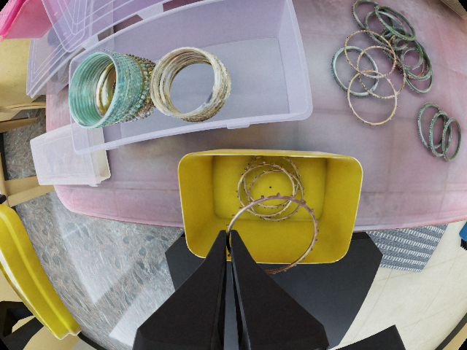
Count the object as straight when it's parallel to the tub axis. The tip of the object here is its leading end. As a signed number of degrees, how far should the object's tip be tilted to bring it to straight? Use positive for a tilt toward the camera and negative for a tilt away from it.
-3.1°
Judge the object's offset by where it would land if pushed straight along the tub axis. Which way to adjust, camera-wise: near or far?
Near.
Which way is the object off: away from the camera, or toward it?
away
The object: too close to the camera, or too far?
Too far
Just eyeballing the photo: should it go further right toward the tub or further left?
It should go further left.
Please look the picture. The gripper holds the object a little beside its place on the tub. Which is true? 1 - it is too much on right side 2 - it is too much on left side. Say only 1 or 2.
1
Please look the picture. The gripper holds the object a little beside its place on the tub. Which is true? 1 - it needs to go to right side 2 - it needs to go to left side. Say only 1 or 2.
2
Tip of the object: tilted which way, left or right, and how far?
10.4° to the left
